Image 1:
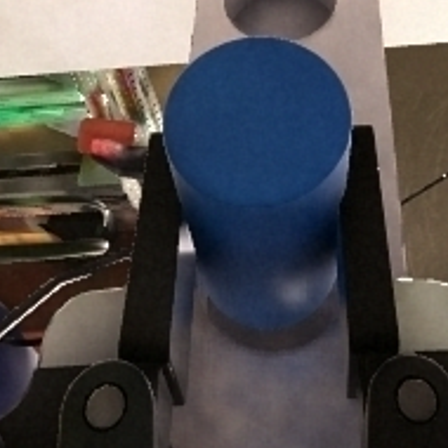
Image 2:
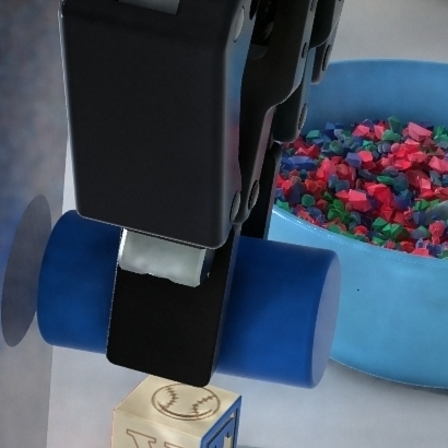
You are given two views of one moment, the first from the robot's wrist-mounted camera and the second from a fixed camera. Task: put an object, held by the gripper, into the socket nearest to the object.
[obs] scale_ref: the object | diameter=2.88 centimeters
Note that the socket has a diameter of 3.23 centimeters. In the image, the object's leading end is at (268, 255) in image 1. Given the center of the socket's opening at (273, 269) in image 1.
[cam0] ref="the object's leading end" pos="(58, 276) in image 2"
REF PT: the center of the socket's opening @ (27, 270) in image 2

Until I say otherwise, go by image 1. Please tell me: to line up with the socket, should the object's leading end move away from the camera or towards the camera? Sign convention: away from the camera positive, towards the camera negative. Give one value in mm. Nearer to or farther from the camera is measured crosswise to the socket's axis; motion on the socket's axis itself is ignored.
0
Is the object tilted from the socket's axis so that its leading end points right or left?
Left
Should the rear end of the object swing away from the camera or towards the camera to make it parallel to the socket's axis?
Away
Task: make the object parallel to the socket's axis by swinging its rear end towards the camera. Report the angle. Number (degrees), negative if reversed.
-3
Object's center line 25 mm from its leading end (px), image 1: (264, 203)
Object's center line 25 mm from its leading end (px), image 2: (173, 295)
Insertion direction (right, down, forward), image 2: [-0.98, -0.18, 0.11]
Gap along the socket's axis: 7 mm
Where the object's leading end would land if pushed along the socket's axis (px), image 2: (27, 270)
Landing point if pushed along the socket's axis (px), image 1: (271, 268)
